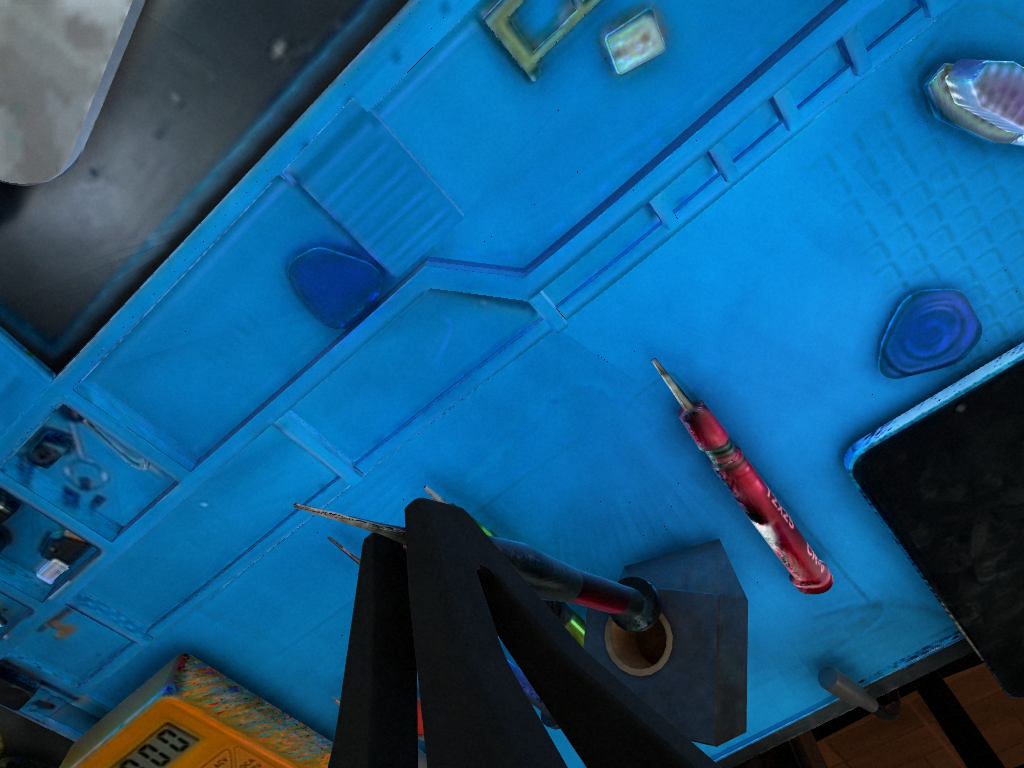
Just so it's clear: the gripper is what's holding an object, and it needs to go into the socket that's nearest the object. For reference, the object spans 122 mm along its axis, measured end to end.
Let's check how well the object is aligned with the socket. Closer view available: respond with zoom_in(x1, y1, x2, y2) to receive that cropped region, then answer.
zoom_in(500, 510, 730, 740)
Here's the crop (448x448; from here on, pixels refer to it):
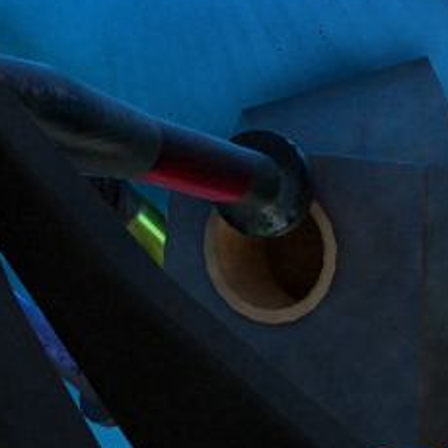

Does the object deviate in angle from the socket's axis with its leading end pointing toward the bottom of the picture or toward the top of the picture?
Down
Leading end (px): (270, 185)
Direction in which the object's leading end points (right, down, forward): [0.55, 0.37, 0.75]
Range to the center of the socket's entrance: 20.4 cm

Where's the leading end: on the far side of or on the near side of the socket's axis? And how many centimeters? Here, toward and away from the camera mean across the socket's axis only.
0.13 cm to the near side

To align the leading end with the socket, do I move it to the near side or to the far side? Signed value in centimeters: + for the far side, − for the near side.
+0.13
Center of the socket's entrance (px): (268, 247)
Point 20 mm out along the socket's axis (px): (215, 246)
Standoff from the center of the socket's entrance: 0.29 cm

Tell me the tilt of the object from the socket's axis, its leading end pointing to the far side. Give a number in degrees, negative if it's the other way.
-3

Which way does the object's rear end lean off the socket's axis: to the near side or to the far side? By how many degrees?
3 degrees to the far side
